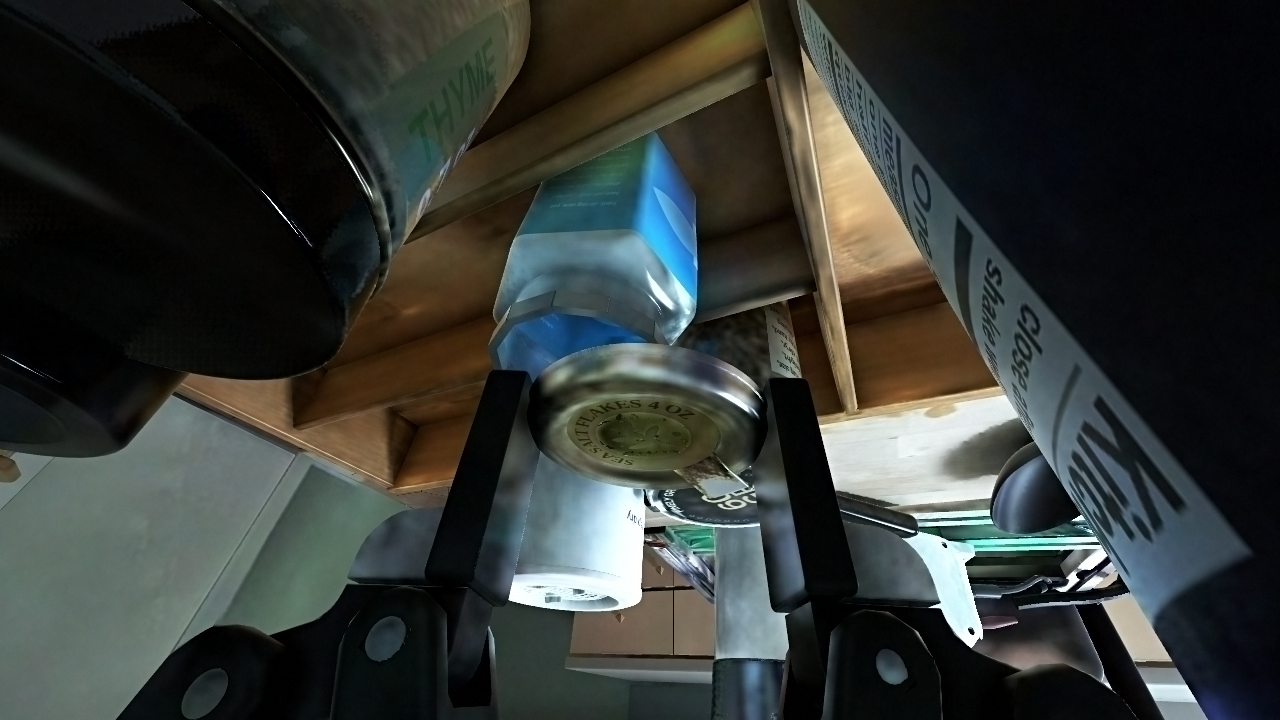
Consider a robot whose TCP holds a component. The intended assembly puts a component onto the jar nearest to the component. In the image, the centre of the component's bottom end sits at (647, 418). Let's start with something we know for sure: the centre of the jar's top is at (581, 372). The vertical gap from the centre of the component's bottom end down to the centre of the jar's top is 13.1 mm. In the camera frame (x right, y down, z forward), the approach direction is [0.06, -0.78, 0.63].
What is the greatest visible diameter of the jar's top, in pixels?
184 px
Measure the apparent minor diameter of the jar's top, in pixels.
109 px
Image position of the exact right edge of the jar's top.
(671, 383)
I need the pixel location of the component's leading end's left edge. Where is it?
(528, 403)
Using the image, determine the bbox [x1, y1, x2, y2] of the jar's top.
[489, 307, 672, 419]
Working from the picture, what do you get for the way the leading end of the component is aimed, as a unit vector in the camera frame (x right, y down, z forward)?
[0.07, -0.78, 0.62]
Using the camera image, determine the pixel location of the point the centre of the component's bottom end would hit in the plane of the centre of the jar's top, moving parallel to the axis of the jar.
(649, 368)
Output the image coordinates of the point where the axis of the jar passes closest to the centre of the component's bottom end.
(572, 420)
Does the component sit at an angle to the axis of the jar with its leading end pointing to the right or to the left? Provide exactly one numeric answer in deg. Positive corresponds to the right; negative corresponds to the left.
0
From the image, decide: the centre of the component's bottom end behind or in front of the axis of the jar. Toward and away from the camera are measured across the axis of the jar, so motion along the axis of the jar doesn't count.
In front
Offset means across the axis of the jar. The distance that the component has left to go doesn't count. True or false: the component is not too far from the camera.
True
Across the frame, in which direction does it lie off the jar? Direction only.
right
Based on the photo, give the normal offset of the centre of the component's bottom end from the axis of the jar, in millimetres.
16.3 mm
